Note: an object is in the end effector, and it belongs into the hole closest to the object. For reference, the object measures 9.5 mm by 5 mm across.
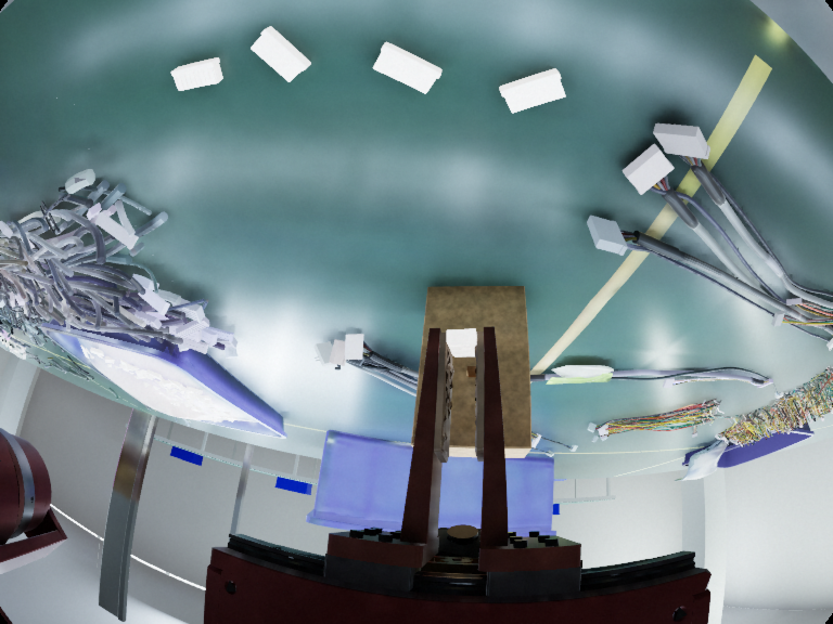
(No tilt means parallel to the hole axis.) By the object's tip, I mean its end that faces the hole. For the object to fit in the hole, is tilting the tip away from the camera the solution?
No

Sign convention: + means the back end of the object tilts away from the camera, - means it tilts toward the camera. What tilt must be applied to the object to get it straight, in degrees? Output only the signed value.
+13

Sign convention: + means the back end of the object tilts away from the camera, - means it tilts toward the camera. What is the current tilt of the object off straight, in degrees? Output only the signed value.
-13

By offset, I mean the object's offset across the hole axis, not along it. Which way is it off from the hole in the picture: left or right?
Left

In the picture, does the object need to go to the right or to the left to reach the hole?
It needs to go to the right.

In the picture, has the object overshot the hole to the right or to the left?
It has overshot to the left.

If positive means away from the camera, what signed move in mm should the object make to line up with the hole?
+8.1 mm

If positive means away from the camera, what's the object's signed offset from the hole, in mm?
-8.1 mm
